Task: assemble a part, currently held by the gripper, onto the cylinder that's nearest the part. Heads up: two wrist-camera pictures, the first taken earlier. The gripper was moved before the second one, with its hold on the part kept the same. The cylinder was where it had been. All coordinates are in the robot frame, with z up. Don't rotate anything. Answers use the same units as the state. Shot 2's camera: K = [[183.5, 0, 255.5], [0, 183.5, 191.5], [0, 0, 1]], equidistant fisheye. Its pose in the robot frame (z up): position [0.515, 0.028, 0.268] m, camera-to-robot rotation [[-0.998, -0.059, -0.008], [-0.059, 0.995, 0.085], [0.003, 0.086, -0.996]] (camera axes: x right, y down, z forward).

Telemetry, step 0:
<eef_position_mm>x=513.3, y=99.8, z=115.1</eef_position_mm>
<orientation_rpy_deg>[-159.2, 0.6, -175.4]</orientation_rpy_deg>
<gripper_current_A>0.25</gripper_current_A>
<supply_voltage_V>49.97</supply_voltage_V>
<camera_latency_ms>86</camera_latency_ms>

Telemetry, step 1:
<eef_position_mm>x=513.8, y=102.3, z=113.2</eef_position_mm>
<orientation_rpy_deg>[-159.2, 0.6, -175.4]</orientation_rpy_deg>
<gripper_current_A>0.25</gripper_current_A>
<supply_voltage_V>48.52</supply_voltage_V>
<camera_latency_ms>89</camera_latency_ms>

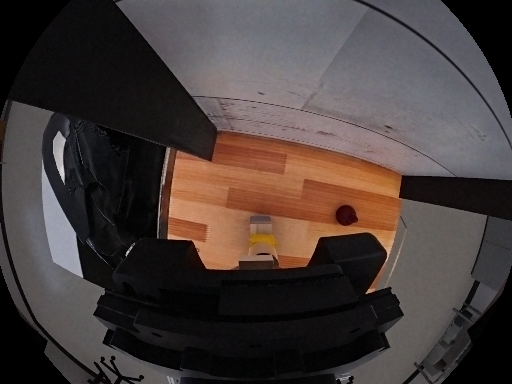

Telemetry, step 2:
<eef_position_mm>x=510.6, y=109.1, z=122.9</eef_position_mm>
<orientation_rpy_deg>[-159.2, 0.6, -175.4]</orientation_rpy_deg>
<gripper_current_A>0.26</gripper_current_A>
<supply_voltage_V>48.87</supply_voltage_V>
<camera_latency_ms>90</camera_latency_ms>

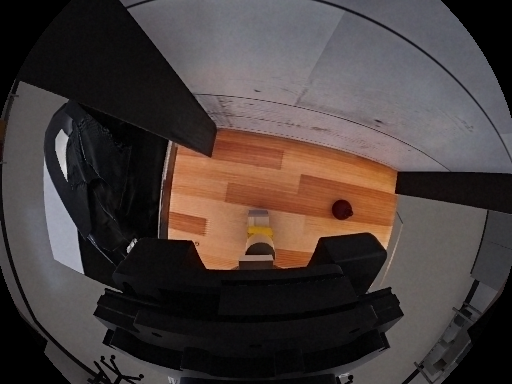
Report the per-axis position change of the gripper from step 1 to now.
x=-3.2, y=6.8, z=9.7
